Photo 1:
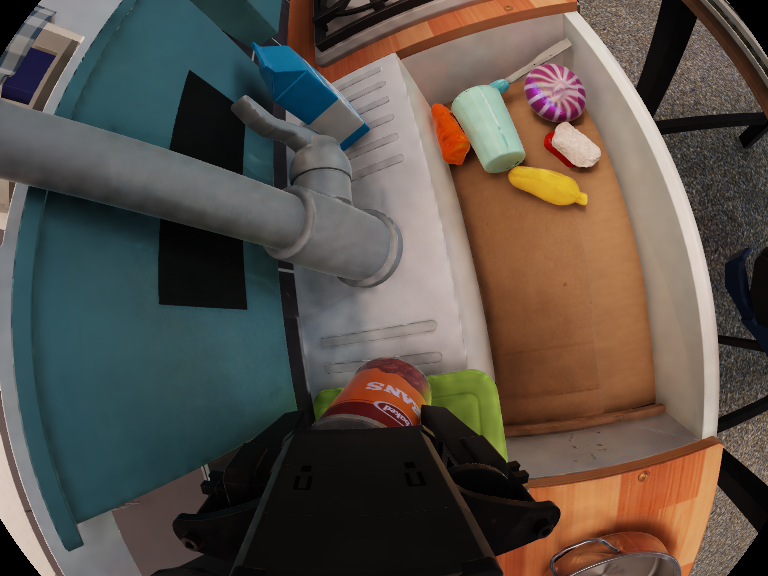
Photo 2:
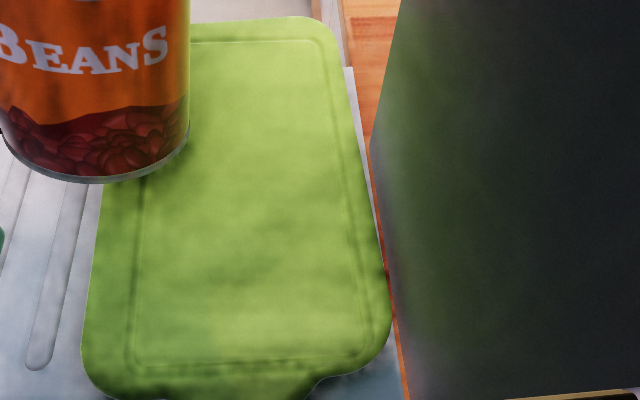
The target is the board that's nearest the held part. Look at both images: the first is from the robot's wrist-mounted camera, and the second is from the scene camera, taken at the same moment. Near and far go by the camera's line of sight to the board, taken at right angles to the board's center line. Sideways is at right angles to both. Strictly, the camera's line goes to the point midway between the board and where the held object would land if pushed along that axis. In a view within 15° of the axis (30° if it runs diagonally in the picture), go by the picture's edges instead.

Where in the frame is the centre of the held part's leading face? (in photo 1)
[390, 394]

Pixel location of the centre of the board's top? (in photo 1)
[392, 444]

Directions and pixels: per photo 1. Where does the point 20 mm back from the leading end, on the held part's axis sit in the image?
[382, 413]

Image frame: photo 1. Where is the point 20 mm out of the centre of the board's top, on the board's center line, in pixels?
[377, 457]

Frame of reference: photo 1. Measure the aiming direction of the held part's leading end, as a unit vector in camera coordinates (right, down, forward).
[0.23, -0.13, 0.96]

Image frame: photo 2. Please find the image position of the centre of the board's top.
[236, 167]

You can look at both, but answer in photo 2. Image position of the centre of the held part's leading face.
[103, 121]

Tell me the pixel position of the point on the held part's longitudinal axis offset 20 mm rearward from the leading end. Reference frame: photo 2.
[91, 56]

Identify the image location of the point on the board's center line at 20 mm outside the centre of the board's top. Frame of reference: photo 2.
[224, 122]

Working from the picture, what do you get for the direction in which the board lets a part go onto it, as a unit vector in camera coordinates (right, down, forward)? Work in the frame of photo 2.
[-0.03, 0.47, 0.88]

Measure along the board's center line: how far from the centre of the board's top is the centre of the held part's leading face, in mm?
11 mm

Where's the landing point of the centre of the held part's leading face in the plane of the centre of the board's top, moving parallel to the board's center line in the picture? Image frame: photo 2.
[118, 145]

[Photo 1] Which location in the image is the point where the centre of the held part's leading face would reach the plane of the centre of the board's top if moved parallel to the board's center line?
[398, 390]

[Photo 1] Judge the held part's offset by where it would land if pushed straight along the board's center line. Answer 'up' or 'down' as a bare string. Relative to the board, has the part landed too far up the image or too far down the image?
up

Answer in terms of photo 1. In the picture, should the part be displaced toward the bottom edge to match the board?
Yes

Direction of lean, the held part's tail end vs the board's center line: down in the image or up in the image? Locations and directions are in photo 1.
down

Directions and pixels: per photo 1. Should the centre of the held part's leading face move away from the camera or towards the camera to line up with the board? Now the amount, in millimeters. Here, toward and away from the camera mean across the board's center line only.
26 mm away

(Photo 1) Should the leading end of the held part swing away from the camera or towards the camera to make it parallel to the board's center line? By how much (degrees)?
1 degree towards
